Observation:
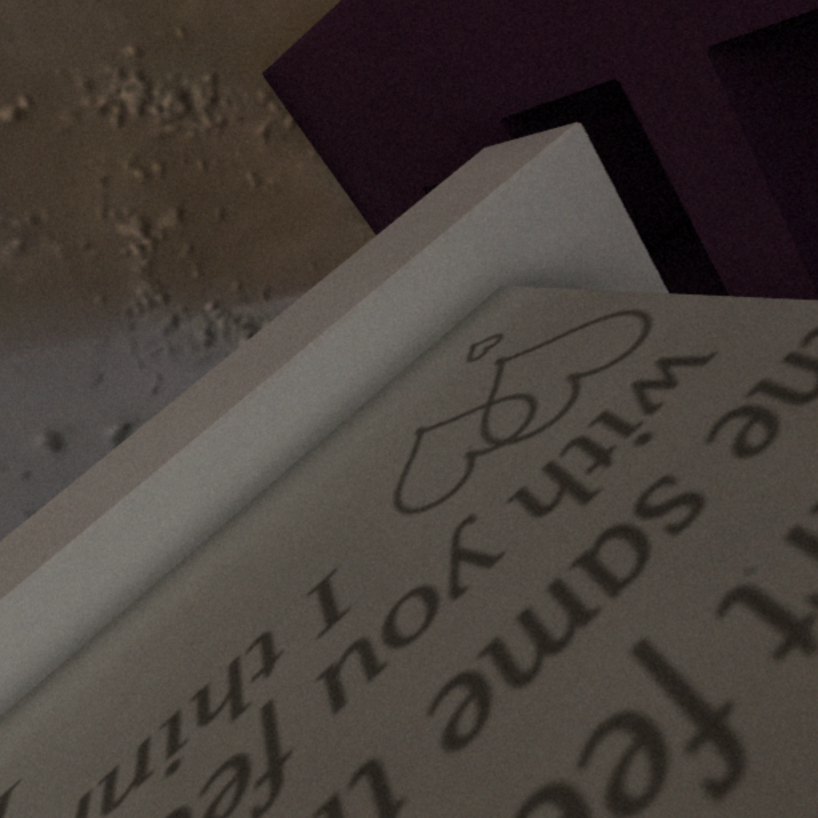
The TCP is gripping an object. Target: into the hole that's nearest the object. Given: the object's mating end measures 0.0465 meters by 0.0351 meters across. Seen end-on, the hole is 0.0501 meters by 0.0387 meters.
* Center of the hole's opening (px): (610, 206)
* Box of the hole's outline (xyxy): [499, 78, 733, 303]
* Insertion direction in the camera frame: [0.72, -0.67, 0.18]
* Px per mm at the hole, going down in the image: 4.8
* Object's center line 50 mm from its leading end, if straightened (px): (414, 387)
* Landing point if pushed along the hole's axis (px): (602, 211)
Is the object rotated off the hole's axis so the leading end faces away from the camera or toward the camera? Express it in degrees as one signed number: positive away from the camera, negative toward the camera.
-0.6
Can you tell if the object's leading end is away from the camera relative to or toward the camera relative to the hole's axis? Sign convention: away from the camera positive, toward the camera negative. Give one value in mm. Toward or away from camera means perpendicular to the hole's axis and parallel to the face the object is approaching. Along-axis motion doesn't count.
3.4
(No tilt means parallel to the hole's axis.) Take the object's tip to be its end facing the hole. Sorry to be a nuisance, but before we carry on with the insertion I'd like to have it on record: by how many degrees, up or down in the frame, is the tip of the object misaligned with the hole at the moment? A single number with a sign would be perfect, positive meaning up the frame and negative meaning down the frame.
-2.0°
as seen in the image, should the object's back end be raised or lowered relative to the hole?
it should be lowered.
